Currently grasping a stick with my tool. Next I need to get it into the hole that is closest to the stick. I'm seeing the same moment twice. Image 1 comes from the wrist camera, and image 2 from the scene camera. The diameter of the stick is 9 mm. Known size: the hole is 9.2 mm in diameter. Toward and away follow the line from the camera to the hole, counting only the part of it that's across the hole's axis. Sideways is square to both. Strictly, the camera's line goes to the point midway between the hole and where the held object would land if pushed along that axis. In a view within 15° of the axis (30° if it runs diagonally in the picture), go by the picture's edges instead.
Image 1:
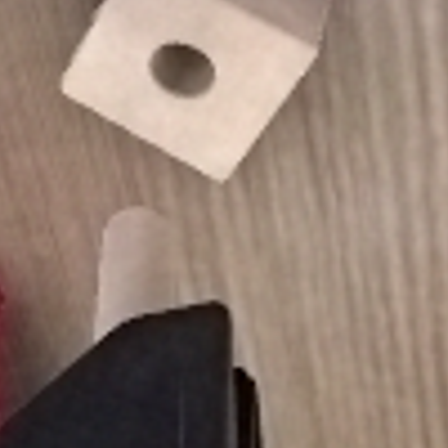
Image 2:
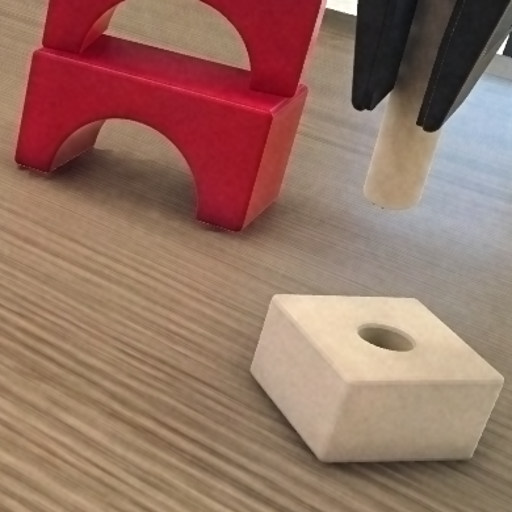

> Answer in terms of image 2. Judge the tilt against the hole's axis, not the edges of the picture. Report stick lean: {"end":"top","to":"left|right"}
{"end":"top","to":"left"}
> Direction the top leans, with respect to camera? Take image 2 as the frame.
Toward the camera.
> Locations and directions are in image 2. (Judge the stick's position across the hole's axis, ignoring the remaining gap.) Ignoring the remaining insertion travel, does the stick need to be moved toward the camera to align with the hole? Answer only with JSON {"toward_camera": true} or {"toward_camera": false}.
{"toward_camera": true}
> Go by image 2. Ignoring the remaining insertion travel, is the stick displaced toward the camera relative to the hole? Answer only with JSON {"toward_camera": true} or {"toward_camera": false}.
{"toward_camera": false}
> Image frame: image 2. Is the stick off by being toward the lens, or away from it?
Away from the lens, 3.8 mm.
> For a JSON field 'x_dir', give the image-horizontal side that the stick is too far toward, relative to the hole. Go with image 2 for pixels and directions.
left
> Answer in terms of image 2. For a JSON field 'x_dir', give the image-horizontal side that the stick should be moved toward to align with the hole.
right
